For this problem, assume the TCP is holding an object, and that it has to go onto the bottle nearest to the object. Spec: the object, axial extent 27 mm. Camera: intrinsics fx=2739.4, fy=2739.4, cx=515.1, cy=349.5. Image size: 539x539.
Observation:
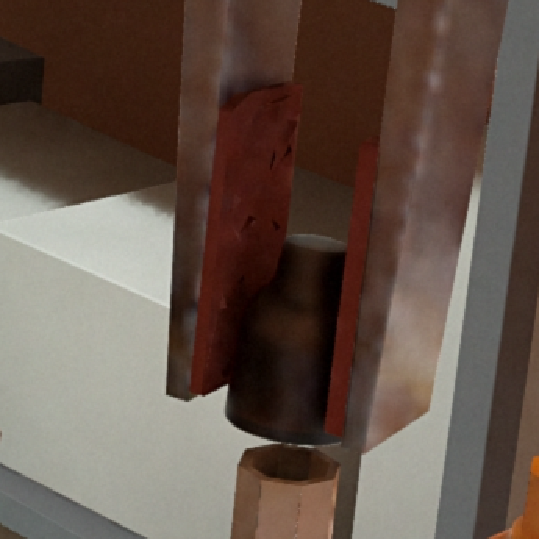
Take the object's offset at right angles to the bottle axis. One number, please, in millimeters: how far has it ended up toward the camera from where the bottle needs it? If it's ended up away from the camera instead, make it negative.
-3.1 mm
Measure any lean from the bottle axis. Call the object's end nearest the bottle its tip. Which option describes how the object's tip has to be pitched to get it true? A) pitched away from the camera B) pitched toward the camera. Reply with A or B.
A
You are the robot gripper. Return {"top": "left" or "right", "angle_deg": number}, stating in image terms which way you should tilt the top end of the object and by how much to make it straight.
{"top": "left", "angle_deg": 2}
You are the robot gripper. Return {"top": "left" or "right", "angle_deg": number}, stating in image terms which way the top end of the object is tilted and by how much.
{"top": "right", "angle_deg": 2}
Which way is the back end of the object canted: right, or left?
It's canted right.
